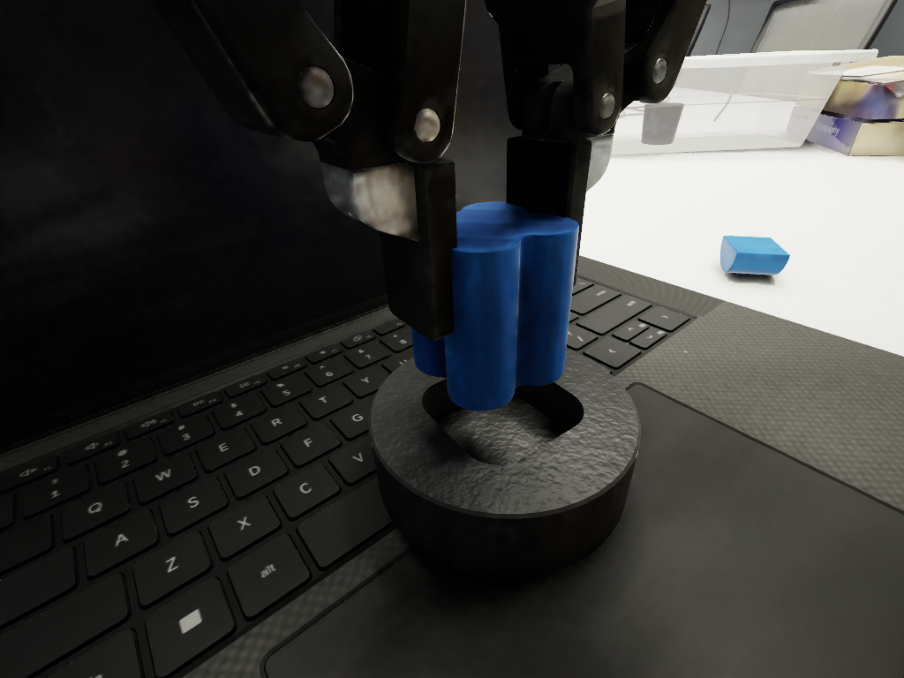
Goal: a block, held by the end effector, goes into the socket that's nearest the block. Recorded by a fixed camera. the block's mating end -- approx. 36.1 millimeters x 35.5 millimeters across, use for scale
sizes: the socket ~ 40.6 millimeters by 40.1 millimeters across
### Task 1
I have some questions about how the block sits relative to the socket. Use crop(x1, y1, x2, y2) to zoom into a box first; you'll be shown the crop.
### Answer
crop(180, 220, 620, 660)
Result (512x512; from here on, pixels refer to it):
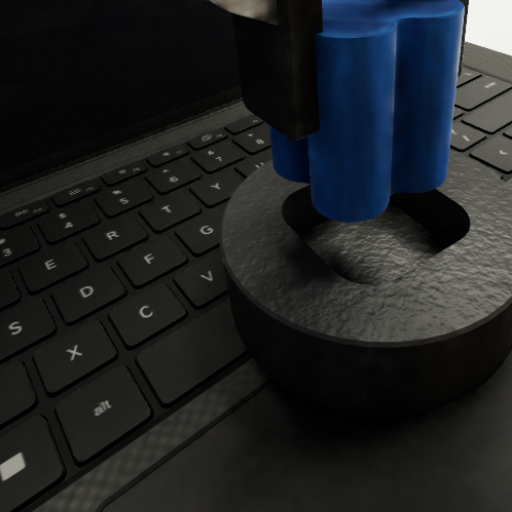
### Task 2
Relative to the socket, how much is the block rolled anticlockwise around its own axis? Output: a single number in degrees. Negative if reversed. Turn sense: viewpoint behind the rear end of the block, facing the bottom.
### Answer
-2
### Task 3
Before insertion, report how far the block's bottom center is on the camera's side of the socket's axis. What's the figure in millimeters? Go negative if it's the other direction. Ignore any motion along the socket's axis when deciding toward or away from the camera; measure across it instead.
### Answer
-1.3
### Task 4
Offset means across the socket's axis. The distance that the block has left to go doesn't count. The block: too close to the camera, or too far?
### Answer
Too far
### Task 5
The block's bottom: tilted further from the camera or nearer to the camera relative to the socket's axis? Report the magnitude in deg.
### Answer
1° nearer
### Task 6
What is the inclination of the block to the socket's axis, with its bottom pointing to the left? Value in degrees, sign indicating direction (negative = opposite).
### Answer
0
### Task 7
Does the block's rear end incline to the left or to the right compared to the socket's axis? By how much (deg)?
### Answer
0°
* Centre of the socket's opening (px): x=373, y=213
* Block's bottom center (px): x=357, y=167
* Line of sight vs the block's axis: 57°
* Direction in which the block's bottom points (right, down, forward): [0.04, 0.86, 0.50]
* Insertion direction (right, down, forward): [0.04, 0.85, 0.52]
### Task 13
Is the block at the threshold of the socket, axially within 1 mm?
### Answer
No
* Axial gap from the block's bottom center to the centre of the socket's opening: 13.3 mm
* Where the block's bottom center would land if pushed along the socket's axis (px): x=357, y=209
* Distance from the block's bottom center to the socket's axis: 4.2 mm
